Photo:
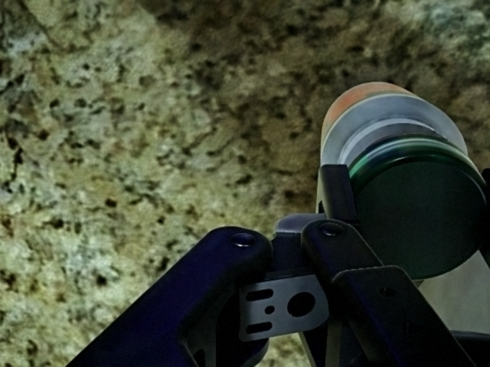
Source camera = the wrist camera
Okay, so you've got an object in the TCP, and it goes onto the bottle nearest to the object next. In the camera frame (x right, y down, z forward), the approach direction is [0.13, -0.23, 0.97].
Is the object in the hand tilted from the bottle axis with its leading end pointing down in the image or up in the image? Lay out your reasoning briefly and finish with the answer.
Leading end at (407, 197)
10 mm back along its center line: (414, 214)
If it were straight, that would be at (412, 206)
The difference has a component of 8.3 px down in the image
At about 3.58 px/mm, that's 8.3 / 3.58 = 2.3 mm
Its tail end leans asin(2.3 / 10) = 13° that way, so its leading end points up in the image
Answer: Up
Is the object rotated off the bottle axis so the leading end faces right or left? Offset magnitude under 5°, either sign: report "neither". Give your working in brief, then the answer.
Leading end at (407, 197)
10 mm back along its center line: (414, 214)
If it were straight, that would be at (412, 206)
The difference has a component of 2.0 px right
At about 3.82 px/mm, that's 2.0 / 3.82 = 0.5 mm
Its tail end leans asin(0.5 / 10) = 3° that way, so its leading end points left
Answer: neither
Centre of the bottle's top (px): (401, 182)
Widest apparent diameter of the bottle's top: 124 px
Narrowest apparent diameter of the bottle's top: 115 px
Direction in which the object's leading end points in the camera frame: [0.07, -0.45, 0.89]
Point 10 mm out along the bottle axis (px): (405, 190)
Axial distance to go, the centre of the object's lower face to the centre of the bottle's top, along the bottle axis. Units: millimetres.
Can't tell exactly from nearly end-on: probably 7 to 27 mm. A look from the side would settle it.
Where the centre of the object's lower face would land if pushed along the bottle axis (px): (399, 183)
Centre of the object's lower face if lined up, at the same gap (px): (408, 196)
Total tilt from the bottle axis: 14°
